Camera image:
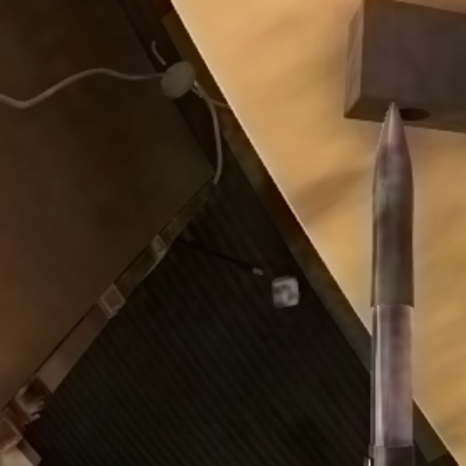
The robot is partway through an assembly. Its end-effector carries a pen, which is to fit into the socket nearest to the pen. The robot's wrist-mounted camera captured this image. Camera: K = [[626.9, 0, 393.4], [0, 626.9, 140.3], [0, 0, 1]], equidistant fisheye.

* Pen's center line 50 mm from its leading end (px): [392, 304]
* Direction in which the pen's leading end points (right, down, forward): [0.00, -0.93, 0.36]
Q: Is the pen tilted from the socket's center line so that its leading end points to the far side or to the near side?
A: Far side
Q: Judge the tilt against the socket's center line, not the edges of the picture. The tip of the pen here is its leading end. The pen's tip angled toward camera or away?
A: away
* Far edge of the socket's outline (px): [411, 120]
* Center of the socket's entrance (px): [411, 114]
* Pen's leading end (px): [393, 103]
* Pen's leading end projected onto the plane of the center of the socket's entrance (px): [393, 101]
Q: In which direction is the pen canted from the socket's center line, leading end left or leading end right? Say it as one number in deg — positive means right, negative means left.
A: -1
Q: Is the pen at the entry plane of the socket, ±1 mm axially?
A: Yes
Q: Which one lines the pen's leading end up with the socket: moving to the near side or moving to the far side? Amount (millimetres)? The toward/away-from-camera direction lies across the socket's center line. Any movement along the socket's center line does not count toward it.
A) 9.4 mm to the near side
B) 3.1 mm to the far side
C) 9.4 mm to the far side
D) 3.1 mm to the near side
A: C
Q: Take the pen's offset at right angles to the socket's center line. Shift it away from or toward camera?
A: Away
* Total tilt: 4°
